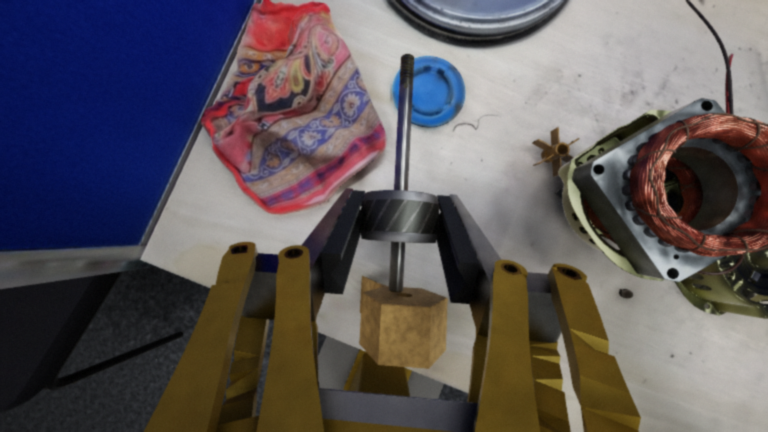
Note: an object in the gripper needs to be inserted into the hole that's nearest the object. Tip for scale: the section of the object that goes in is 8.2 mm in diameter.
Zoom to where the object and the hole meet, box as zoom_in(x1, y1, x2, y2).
zoom_in(330, 230, 430, 330)
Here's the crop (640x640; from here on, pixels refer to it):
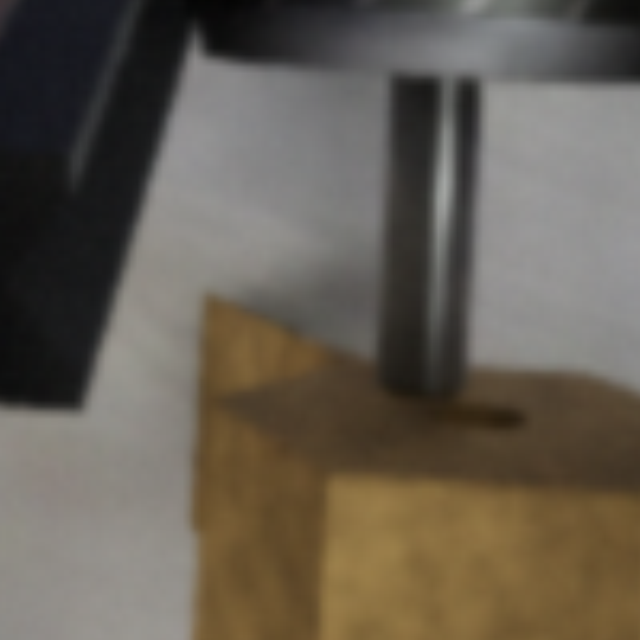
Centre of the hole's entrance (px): (477, 416)
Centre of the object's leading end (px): (420, 389)
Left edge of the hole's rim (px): (428, 412)
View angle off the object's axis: 77°
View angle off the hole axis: 77°
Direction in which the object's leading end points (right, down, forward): [-0.05, 1.00, -0.06]
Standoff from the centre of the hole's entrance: 2.9 mm
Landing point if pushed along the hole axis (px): (419, 422)
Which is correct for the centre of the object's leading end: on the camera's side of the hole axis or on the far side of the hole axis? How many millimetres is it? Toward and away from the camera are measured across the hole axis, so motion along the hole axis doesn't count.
Unclear from this view: somewhere between 6.0 mm to the camera's side and 5.0 mm to the far side. I'd look again from closer, or from another side.
